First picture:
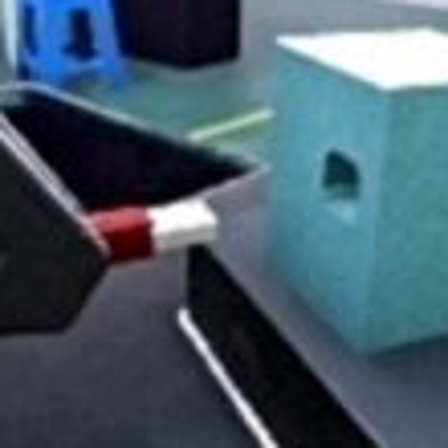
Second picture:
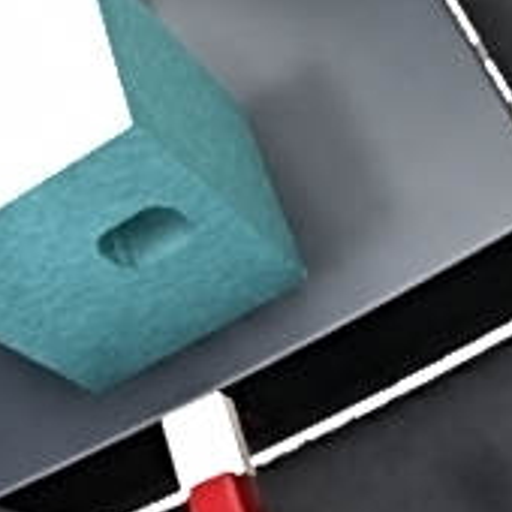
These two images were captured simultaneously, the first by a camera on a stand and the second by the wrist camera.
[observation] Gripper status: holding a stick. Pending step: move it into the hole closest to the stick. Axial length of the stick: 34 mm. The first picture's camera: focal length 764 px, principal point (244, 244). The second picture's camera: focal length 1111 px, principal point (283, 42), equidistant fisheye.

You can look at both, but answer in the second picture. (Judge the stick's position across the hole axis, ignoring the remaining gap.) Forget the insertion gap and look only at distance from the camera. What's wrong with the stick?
Too far from the camera.
